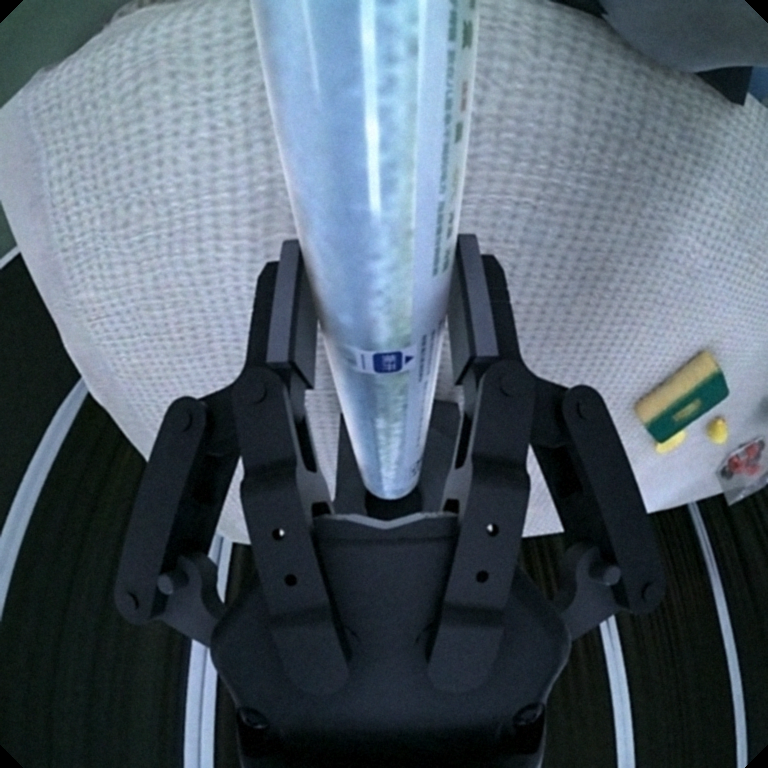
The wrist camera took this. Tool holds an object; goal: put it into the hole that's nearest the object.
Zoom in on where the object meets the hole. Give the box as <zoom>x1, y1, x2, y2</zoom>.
<zoom>290, 340, 530, 580</zoom>
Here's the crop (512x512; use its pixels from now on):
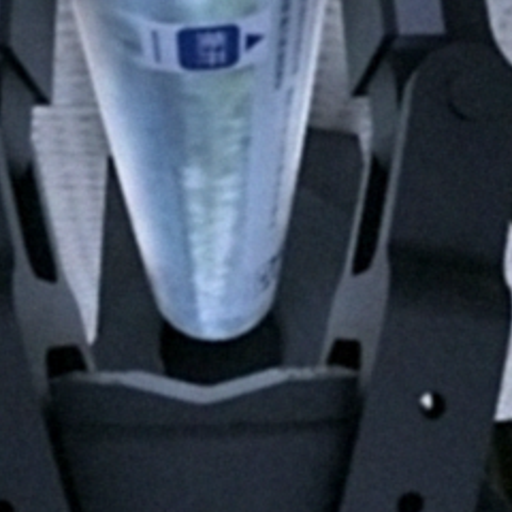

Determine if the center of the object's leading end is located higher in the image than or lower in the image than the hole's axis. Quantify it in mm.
18.0 mm higher

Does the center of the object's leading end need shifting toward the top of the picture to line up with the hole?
No

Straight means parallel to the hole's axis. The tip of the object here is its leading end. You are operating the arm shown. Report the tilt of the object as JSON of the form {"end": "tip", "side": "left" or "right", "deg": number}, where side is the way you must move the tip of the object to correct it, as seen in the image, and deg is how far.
{"end": "tip", "side": "left", "deg": 2}

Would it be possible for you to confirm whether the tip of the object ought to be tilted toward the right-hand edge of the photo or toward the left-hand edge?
It ought to be tilted toward the left-hand edge.

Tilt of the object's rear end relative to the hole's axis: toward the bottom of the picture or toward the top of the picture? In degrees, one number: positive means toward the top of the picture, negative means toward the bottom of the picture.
9

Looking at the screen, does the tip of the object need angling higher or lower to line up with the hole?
Higher

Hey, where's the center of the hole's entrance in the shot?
(222, 341)

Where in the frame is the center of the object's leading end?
(214, 281)

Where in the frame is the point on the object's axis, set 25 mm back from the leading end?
(212, 253)

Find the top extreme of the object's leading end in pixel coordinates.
(213, 225)

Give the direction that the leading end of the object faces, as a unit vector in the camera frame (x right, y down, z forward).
[0.03, 0.53, 0.85]

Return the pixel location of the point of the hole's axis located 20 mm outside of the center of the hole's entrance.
(223, 335)

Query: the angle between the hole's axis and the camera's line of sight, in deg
5

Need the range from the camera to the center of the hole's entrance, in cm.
24.2 cm

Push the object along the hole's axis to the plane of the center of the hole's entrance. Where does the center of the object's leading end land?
(213, 284)
